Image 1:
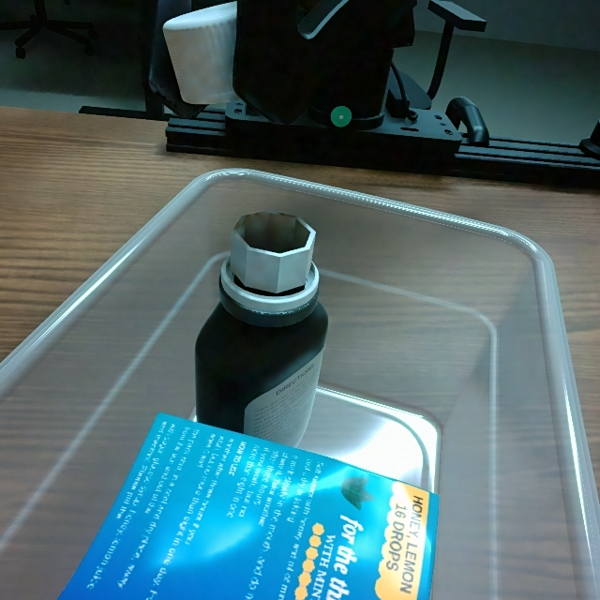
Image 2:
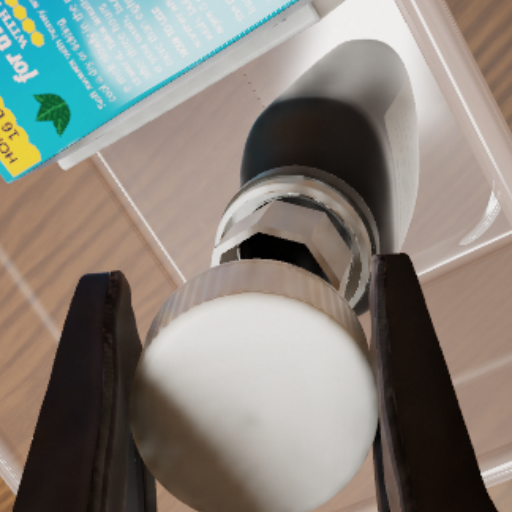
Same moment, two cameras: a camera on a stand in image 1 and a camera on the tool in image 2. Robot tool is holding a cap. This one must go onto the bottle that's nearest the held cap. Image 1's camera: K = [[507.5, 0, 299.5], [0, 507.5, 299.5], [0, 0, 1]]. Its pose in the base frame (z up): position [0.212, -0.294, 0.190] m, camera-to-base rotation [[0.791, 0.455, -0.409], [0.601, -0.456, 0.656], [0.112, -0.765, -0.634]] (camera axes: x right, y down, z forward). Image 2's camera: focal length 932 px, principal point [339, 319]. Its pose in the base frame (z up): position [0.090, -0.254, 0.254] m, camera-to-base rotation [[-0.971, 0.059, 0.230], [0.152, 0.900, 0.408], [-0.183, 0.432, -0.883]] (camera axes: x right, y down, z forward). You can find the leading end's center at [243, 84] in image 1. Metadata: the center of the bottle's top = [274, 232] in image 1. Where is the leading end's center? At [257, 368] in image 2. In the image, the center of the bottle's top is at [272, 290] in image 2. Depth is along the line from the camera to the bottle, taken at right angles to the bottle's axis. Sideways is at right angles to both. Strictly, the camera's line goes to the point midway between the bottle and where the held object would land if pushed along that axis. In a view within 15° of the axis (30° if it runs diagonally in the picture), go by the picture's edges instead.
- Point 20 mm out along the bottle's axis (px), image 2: [240, 342]
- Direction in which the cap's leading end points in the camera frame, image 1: [0.18, 0.80, 0.57]
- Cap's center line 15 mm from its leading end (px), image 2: [255, 412]
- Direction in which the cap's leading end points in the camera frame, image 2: [-0.07, -0.29, 0.96]
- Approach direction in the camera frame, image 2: [0.18, -0.43, 0.88]

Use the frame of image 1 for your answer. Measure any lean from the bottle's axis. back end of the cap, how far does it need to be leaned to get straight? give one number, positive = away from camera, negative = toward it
-5°

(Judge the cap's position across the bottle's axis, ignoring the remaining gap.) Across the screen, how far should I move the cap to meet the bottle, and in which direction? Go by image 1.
10.5 mm to the right

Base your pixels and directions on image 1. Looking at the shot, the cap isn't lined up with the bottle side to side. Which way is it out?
Left

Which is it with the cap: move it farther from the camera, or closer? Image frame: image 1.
Move it closer to the camera, 1.5 mm.

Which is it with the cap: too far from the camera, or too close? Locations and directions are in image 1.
Too far from the camera, 1.5 mm.
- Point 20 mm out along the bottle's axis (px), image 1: [280, 166]
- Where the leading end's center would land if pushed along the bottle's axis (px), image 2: [318, 256]
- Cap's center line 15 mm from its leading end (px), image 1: [226, 13]

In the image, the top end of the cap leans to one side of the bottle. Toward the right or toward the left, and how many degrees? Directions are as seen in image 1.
Toward the left, 17°

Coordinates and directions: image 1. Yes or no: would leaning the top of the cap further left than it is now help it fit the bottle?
no
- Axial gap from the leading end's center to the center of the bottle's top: 39.3 mm
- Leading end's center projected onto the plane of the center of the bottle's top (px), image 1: [237, 226]

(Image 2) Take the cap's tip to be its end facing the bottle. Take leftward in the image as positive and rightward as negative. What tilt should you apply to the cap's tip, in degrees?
-8°

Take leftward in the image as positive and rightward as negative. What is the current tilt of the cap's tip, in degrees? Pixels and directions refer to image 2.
8°
